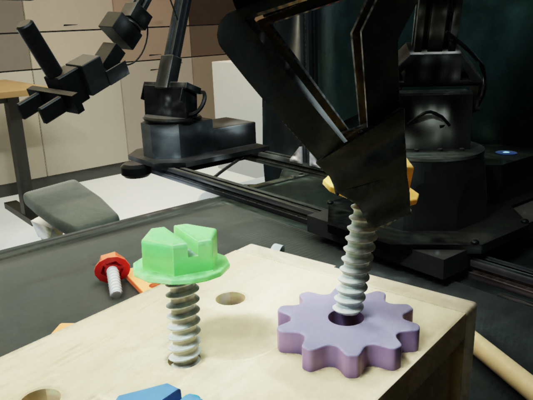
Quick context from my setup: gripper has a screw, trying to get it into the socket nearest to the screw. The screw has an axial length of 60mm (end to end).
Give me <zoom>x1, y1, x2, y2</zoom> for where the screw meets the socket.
<zoom>280, 210, 450, 380</zoom>
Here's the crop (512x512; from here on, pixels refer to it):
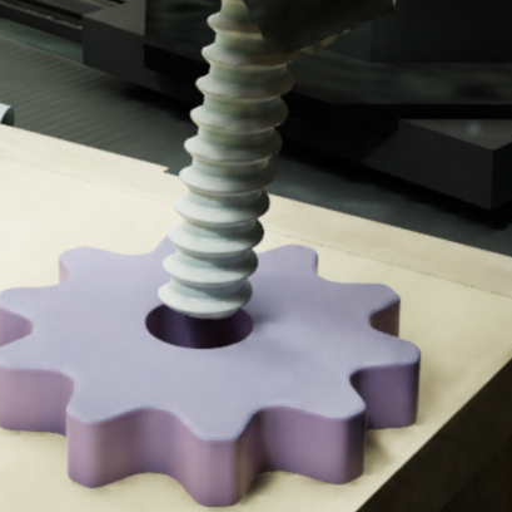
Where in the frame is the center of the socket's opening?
[199, 322]
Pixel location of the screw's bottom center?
[199, 304]
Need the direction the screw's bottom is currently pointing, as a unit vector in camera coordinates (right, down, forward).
[-0.14, 0.95, 0.28]
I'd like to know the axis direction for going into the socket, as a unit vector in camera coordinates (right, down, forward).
[0.04, 0.96, 0.29]
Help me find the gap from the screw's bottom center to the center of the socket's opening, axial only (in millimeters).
2
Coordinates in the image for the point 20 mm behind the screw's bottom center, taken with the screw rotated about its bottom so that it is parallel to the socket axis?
[199, 154]
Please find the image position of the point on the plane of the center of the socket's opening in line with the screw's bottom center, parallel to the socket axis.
[199, 321]
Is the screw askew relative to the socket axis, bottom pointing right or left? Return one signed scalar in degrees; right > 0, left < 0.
-10
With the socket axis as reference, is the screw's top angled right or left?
right
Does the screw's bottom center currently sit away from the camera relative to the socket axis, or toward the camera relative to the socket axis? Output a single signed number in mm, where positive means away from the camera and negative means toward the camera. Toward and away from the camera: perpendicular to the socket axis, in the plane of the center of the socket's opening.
0
